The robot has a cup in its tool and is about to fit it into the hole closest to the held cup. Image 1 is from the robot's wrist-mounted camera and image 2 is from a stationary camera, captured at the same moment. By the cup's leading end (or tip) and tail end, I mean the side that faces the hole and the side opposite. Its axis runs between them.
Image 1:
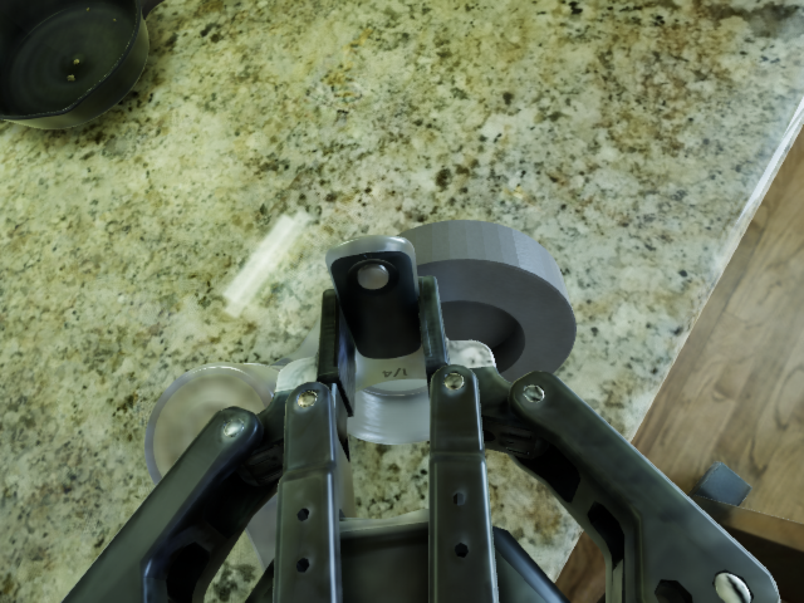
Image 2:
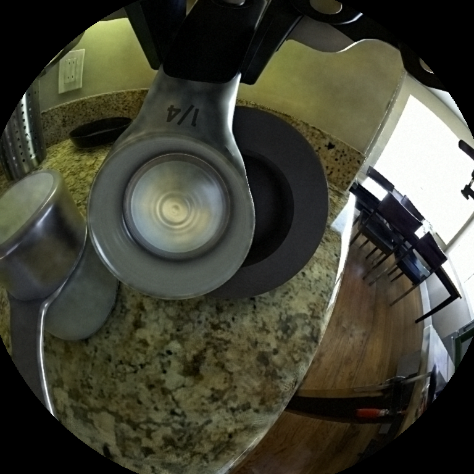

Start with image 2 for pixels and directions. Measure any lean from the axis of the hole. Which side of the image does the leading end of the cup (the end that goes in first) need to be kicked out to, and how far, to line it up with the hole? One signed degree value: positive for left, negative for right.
-5°

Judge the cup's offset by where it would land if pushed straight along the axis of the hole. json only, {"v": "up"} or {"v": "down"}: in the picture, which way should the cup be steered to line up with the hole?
{"v": "down"}

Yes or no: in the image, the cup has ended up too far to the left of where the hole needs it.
Yes

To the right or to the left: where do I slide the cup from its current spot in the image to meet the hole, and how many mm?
To the right, 26.9 mm

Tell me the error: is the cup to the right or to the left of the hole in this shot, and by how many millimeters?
To the left, 26.9 millimeters

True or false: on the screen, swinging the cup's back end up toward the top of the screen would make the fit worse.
False

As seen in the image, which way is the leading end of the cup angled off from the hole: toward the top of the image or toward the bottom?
top

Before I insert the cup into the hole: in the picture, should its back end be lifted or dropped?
Lifted
